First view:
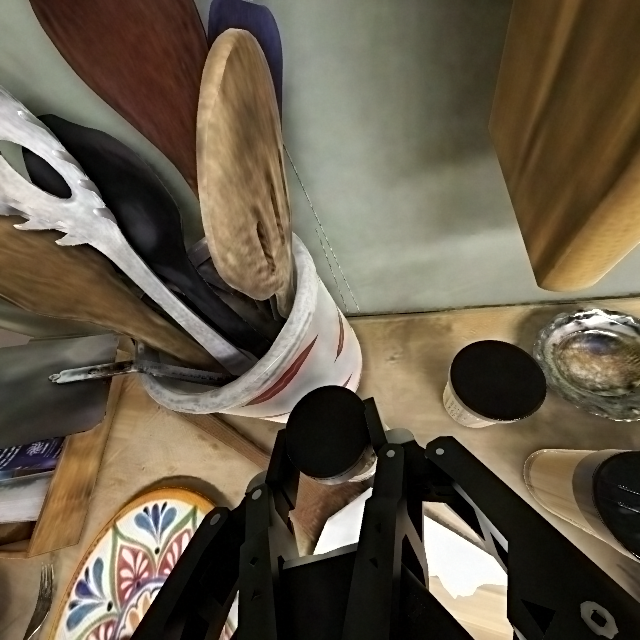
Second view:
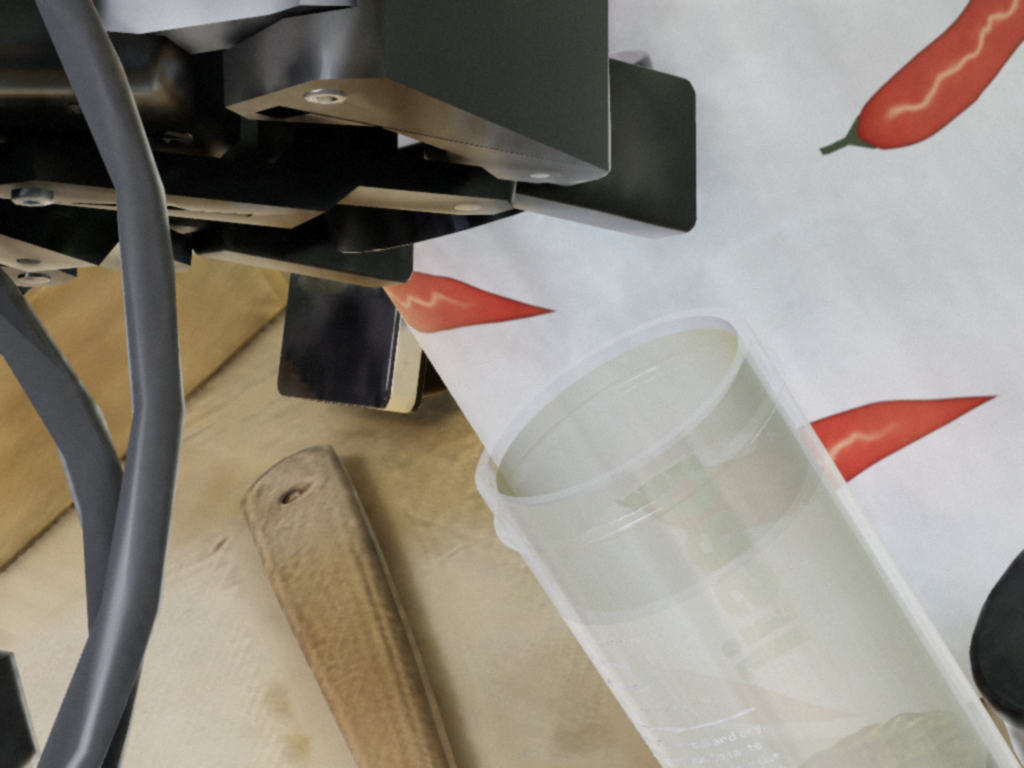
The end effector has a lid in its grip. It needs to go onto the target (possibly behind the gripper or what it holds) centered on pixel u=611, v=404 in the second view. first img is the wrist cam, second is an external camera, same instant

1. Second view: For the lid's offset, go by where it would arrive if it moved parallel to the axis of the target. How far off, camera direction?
2.2 mm too far from the camera.
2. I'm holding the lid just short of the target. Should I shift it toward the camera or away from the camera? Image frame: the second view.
I should shift it toward the camera.
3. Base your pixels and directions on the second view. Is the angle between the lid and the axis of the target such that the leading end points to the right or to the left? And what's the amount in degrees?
14 degrees left
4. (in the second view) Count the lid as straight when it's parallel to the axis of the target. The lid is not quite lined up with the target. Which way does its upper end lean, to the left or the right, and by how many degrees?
To the right, 14°
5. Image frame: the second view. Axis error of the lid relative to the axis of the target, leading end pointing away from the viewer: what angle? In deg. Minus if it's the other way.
-10
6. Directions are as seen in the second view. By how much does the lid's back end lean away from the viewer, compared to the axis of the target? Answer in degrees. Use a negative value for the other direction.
10
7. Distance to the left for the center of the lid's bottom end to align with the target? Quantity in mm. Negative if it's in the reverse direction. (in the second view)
3.7
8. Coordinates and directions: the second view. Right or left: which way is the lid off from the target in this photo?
It's off to the right.
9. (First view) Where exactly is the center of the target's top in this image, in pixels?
(348, 442)
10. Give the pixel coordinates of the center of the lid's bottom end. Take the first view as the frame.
(332, 434)
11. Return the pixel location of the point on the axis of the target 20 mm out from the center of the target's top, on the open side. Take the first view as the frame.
(340, 442)
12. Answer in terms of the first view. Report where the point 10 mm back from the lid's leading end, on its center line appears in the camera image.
(326, 427)
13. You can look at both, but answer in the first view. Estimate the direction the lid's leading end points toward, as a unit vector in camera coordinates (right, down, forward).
[0.37, 0.66, 0.66]
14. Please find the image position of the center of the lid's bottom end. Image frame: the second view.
(506, 192)
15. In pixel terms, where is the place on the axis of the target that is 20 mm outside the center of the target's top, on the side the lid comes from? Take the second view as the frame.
(541, 295)
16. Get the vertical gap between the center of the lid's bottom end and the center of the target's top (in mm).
35.0
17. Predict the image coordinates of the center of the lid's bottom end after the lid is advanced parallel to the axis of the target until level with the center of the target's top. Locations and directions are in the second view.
(629, 386)
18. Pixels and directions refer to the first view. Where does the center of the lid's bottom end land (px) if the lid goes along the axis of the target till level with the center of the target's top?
(347, 435)
